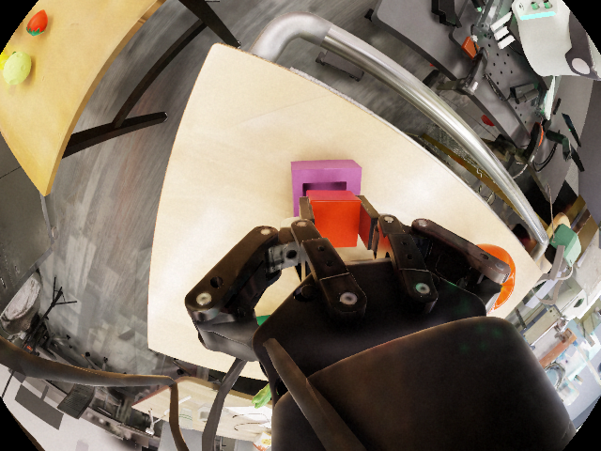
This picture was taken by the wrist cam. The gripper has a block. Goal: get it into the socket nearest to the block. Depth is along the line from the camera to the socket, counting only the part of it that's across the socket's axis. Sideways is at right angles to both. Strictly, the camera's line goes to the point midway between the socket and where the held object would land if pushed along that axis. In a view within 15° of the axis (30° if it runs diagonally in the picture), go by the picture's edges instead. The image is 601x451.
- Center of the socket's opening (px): (324, 202)
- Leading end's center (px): (327, 211)
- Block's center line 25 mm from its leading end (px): (334, 224)
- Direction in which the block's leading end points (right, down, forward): [-0.07, -0.38, 0.92]
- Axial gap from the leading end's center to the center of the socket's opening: 11.0 mm
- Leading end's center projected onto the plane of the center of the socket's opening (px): (325, 205)

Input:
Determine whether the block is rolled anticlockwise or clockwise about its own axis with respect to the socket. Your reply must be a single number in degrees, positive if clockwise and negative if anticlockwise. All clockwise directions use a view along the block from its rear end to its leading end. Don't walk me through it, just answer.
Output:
3

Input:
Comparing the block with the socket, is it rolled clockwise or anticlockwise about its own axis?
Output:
Clockwise

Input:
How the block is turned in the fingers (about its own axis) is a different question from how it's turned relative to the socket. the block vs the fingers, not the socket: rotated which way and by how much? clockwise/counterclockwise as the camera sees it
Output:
clockwise, 2°

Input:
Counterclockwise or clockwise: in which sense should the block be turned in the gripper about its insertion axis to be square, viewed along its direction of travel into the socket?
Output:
Counterclockwise

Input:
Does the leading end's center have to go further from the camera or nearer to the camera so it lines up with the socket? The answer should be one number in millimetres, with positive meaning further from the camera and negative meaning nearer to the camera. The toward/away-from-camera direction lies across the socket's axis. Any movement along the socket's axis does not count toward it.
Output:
-2.4

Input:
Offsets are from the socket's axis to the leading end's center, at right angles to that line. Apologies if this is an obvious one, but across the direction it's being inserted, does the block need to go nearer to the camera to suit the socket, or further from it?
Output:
nearer

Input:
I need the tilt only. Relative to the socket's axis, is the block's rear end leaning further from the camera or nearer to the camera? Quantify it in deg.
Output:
Nearer, 8 deg

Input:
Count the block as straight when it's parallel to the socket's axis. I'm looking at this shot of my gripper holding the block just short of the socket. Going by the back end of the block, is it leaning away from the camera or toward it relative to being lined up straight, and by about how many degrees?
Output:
Toward the camera, 8°
